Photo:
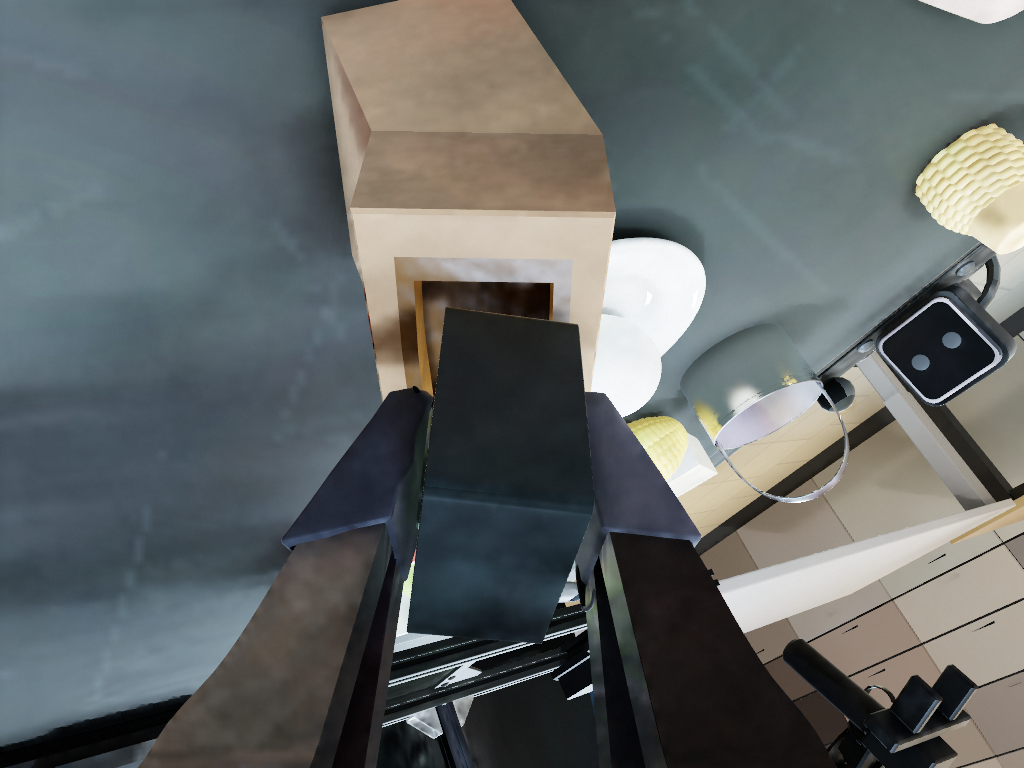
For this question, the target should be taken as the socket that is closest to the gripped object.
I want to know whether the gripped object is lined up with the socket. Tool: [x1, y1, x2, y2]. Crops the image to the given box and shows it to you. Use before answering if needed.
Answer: [240, 110, 790, 660]
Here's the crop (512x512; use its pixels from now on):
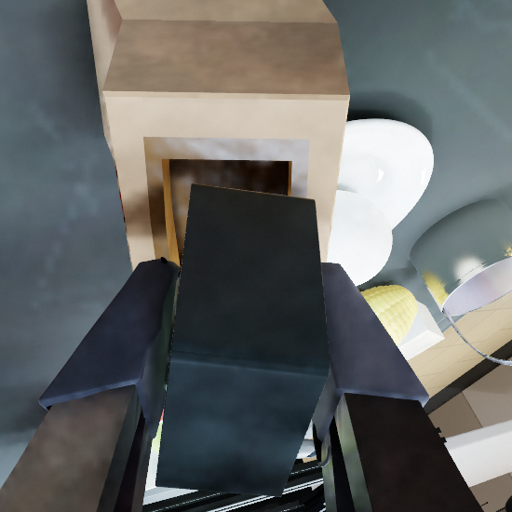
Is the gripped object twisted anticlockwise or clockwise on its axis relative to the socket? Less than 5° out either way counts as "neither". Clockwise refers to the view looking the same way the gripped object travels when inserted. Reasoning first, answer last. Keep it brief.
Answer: Across its leading end, its midline runs from [182, 257] to [293, 270]
Matched to the socket, that would run from [182, 262] to [294, 264]
So it's rolled about 8° clockwise
So: clockwise
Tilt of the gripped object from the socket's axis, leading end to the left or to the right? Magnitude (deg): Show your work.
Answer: Leading end at [238, 263]
30 mm back along its center line: [233, 399]
If it were straight, that would be at [234, 404]
The difference has a component of 1.4 px to the left
At about 6.43 px/mm, that's 1.4 / 6.43 = 0.2 mm
Its tail end leans asin(0.2 / 30) = 0° that way
So: 0°
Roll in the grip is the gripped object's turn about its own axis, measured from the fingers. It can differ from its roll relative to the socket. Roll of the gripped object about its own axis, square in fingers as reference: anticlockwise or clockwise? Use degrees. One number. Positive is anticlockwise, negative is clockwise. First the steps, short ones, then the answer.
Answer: Across its leading end, its midline runs from [182, 257] to [293, 270]
Square in the fingers, that would run from [182, 261] to [294, 265]
So it's rolled about 7° clockwise
So: -7
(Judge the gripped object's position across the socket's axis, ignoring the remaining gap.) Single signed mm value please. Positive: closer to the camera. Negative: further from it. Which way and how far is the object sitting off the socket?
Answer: -1.6
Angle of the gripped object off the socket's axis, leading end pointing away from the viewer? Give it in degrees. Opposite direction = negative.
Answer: 3
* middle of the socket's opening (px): [228, 238]
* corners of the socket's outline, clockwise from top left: [158, 158], [295, 160], [283, 303], [174, 301]
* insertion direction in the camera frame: [0.00, -0.72, 0.69]
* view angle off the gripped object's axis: 44°
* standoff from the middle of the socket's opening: 4.9 mm
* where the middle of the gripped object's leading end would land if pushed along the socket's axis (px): [238, 245]
